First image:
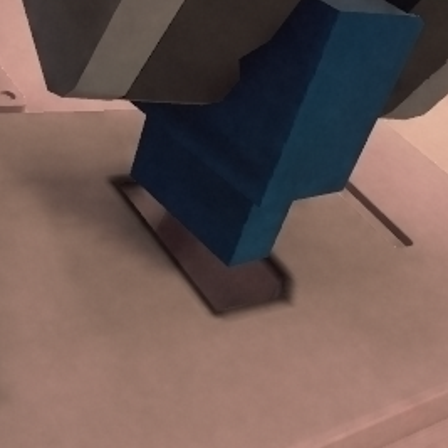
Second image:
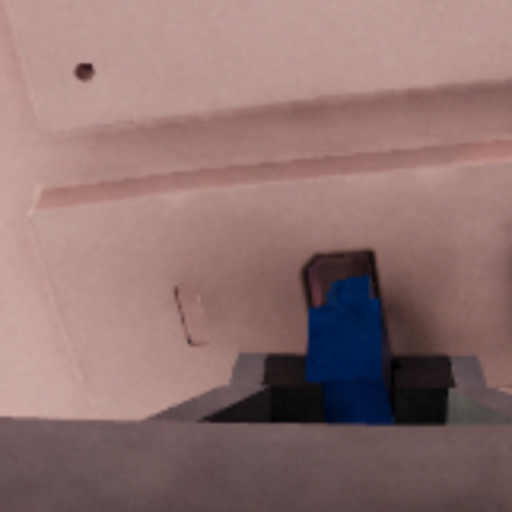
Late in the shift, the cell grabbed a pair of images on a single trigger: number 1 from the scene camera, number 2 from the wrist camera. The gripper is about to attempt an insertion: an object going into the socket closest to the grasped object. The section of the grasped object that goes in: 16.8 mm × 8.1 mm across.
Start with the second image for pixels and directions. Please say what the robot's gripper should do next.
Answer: Swing the object's tail end 6° toward the camera, pivoting on its leading end. Twist it 3° clockwise, as seen from its tail end. Shift the object 2 mm left. Then push it straight in.

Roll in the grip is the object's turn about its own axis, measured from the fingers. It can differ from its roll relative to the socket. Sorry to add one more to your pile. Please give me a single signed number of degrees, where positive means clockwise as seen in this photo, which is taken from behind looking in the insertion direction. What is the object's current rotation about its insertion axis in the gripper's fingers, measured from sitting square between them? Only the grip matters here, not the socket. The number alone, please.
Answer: -11

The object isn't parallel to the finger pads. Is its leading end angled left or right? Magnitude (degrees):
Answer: 0°

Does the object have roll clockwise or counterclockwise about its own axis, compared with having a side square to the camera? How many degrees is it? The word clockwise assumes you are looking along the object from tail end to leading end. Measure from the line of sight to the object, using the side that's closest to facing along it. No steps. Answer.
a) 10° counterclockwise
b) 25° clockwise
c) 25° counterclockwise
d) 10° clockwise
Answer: a

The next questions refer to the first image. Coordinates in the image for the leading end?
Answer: (203, 213)

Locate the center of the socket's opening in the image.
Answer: (205, 235)

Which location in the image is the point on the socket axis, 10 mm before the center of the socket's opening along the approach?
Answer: (241, 161)

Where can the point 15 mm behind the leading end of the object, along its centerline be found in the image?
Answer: (252, 81)

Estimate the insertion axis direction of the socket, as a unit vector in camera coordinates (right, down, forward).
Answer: [-0.32, 0.74, 0.59]

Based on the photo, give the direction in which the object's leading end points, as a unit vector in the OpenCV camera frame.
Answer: [-0.27, 0.80, 0.53]

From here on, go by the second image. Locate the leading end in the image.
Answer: (355, 312)

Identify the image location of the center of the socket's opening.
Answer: (343, 302)

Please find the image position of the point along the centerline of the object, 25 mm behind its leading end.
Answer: (356, 417)

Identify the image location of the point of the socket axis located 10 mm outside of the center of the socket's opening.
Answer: (343, 336)

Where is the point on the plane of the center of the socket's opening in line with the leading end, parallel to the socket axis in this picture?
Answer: (355, 300)

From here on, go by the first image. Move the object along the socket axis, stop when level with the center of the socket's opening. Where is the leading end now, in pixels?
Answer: (190, 238)

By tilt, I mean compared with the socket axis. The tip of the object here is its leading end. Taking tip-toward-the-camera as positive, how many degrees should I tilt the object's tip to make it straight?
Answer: -4 degrees

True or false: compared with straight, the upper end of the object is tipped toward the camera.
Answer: False
